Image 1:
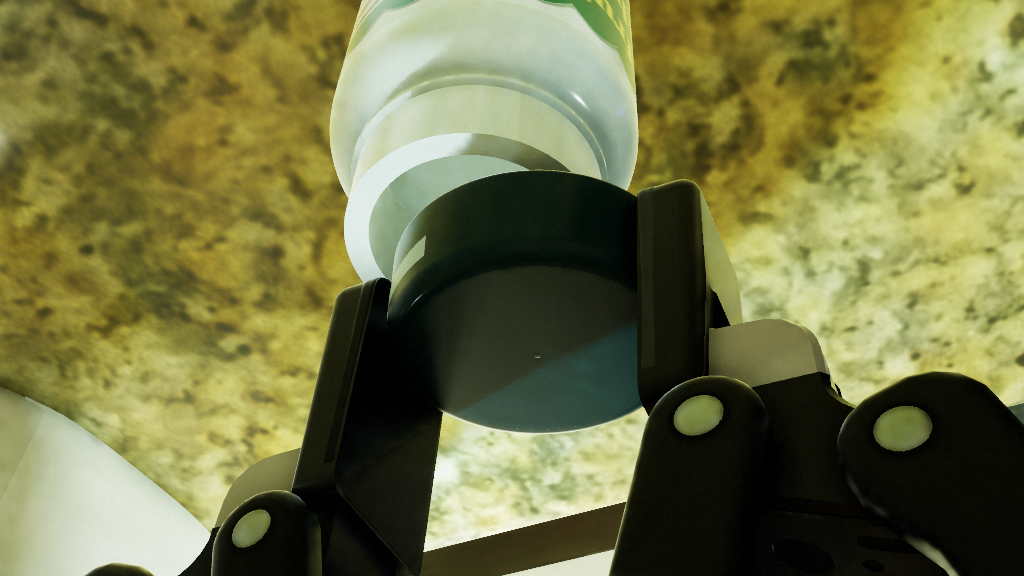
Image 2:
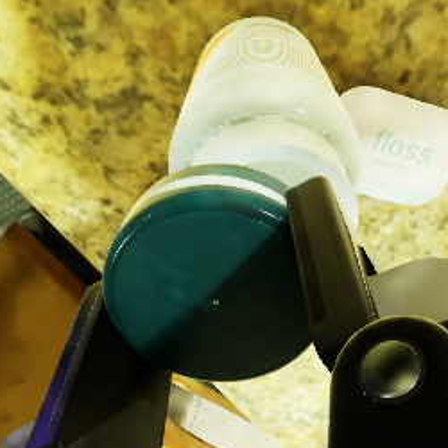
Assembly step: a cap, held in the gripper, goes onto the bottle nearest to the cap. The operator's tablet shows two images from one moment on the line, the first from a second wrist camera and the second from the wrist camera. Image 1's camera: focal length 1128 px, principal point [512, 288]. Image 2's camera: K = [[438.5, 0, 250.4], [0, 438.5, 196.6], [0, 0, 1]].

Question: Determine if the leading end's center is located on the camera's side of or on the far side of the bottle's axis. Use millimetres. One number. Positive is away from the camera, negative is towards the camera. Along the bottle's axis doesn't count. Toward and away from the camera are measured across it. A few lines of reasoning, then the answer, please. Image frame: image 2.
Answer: Image 2: leading end at [223, 256], bottle at [268, 225]
Image 1: leading end at [537, 273], bottle at [473, 242]
Let g be the gap along the axis, d the offset away from image 2's camera, and s the offset to the right in image 2
s ≈ -9.4 mm
In image 2 it looks 5.8 mm out along the axis: 0.59 g + 0.81 d + 0.07 s = 5.8
In image 1 it looks 3.5 mm out along the axis: 0.63 g - 0.78 d - 0.02 s = 3.5
Solving: g = 8.0 mm, d = 2.2 mm
Answer: 2.2

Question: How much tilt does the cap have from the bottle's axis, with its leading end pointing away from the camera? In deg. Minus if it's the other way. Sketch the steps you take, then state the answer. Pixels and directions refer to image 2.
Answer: If it were straight, the cap would be seen about 40° from end-on
It's seen about 33° from end-on
Its back end leans 40 - 33 = 7° towards the camera, so its leading end points away from the camera
Answer: 7

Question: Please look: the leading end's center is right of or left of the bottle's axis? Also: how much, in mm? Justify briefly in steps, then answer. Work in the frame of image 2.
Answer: Leading end at [223, 256], bottle at [268, 225]
Gap along the axis ≈ 8.0 mm
Pushed straight on, it lands at [225, 232]
Its miss has a component of 43.6 px left
Scale that way ≈ 4.63 px/mm
Offset = 43.6 / 4.63 = 9.4 mm
Answer: 9.4 mm left

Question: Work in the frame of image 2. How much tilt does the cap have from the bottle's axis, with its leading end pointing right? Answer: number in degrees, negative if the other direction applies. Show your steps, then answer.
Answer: Leading end at [223, 256]
10 mm back along its center line: [218, 286]
If it were straight, that would be at [220, 292]
The difference has a component of 1.8 px left
At about 5.5 px/mm, that's 1.8 / 5.5 = 0.3 mm
Its back end leans asin(0.3 / 10) = 2° that way, so its leading end points right
Answer: 2
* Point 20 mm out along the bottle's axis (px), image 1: [464, 336]
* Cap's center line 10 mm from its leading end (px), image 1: [537, 328]
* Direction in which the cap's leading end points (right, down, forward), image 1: [0.02, -0.75, 0.66]
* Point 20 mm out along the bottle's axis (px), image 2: [272, 292]
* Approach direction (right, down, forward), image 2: [0.00, -0.53, 0.85]
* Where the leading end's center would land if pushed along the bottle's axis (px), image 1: [538, 238]
